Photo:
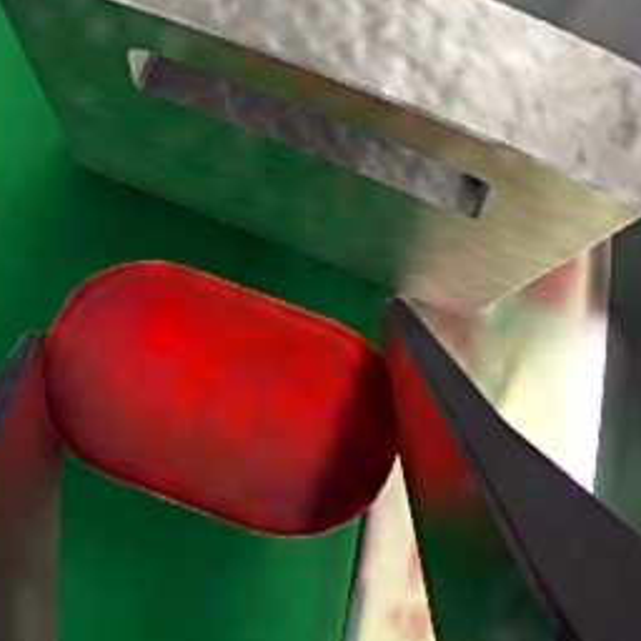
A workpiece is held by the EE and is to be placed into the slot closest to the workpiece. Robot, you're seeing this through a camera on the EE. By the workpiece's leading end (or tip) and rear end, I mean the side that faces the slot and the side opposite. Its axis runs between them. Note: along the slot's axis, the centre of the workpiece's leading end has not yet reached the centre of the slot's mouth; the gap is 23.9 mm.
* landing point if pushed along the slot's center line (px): (313, 163)
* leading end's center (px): (259, 297)
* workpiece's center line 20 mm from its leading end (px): (213, 418)
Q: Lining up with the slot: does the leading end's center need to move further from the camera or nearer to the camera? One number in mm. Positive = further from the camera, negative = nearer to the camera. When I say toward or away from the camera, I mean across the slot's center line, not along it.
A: -12
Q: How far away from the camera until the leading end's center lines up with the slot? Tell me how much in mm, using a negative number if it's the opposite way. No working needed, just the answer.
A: -12
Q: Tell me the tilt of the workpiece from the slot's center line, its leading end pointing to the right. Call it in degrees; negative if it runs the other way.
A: -1
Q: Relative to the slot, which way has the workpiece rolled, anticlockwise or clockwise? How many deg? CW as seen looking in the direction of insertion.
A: 0°
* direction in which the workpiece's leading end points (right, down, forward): [0.35, -0.92, 0.17]
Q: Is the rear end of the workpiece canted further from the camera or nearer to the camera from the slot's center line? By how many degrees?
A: 0°
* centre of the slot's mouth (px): (309, 133)
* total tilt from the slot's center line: 1°
